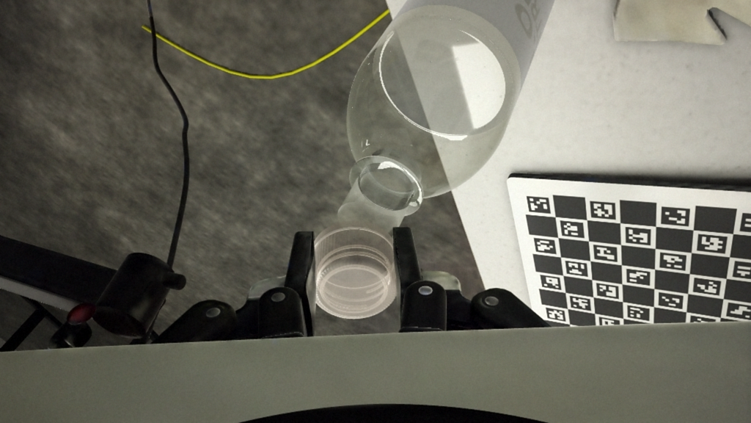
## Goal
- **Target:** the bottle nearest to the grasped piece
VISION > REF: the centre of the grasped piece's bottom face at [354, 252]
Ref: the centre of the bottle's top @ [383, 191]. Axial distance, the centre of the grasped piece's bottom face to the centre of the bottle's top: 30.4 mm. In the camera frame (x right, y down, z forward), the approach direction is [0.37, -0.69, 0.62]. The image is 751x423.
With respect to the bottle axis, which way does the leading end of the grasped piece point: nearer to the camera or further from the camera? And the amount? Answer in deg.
further, 17 degrees
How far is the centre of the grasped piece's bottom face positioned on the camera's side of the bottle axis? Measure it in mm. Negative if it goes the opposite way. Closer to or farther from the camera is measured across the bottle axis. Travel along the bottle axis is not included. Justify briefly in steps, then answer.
Leading end at [354, 252], bottle at [383, 191]
Gap along the axis ≈ 30.4 mm
Pushed straight on, it lands at [383, 196]
Its miss has a component of 5.0 px further from the camera
Scale that way ≈ 1.61 px/mm
Offset = 5.0 / 1.61 = 3.1 mm
So: -3.1
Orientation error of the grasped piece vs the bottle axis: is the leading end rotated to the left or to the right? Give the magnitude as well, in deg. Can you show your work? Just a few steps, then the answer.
Leading end at [354, 252]
10 mm back along its center line: [354, 272]
If it were straight, that would be at [343, 273]
The difference has a component of 9.2 px to the right
At about 2.81 px/mm, that's 9.2 / 2.81 = 3.3 mm
Its back end leans asin(3.3 / 10) = 19° that way, so its leading end points to the left
So: left, 19 degrees
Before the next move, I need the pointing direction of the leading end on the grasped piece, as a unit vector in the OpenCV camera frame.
[-0.04, -0.63, 0.77]
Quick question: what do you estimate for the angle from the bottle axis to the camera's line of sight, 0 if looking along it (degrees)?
50 degrees
